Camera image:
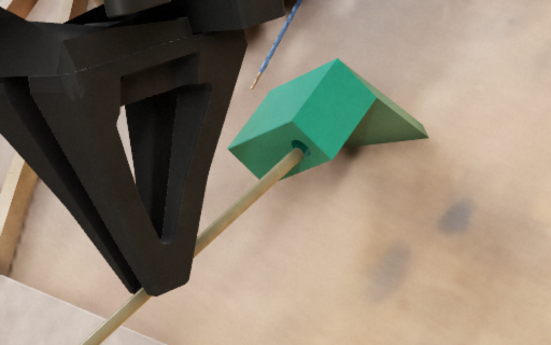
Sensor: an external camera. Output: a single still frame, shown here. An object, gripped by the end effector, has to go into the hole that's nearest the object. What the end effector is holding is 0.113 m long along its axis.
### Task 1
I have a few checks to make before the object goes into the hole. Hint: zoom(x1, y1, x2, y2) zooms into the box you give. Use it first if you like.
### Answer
zoom(240, 110, 360, 230)
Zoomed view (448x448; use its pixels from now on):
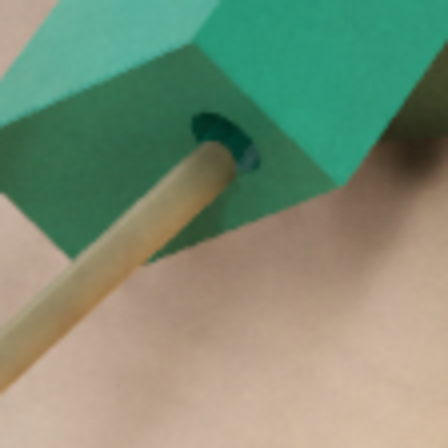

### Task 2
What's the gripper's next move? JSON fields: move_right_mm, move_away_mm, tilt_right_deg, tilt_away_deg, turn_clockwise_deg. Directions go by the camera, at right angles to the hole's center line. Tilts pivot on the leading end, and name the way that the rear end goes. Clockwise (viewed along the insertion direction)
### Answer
{"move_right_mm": -0.5, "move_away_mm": -1.8, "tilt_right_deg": 9, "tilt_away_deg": 7, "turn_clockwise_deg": 0}

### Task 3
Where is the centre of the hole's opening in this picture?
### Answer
[225, 142]

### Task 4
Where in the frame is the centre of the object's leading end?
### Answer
[221, 158]

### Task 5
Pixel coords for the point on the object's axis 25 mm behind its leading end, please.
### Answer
[41, 323]

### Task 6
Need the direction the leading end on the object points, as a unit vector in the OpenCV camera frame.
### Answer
[0.61, -0.56, 0.56]

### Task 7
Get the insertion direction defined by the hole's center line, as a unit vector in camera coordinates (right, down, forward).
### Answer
[0.52, -0.71, 0.47]

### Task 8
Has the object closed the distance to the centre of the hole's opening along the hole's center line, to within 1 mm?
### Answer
Yes

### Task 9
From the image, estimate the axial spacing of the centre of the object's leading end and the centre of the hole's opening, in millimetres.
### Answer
0 mm

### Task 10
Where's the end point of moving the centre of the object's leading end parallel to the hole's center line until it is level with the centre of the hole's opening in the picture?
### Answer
[224, 154]

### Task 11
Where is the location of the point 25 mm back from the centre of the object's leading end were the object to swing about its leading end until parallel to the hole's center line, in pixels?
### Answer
[68, 369]
